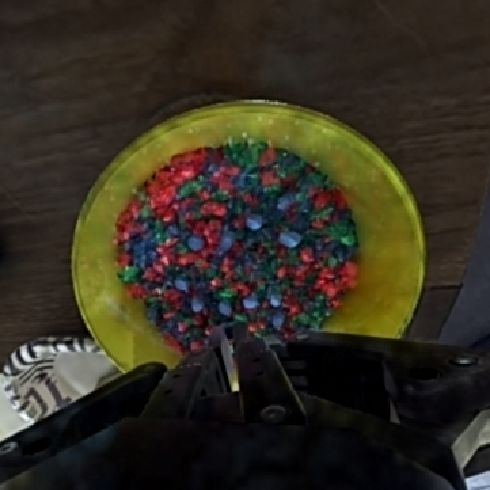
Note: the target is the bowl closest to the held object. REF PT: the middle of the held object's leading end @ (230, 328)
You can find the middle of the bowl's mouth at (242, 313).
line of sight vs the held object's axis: 40°
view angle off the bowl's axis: 35°
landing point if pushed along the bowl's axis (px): (230, 319)
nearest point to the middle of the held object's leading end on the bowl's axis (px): (243, 323)

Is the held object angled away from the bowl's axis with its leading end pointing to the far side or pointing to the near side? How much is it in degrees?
Unclear from this view: somewhere between 21° to the near side and 11° to the far side. I'd look again from closer, or from another side.

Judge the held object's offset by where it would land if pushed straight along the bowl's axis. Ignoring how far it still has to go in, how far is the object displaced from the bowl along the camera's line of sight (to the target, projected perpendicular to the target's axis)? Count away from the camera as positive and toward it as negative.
+3 mm

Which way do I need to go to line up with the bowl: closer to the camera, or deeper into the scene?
Closer to the camera.

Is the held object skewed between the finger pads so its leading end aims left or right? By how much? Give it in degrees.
Hard to tell from this view: somewhere between 23° left and 11° right. A closer look or another angle would help.

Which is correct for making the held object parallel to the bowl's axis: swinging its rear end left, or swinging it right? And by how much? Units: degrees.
Hard to tell from this view: probably between 15° left and 17° right. I'd look again from closer, or from another side.
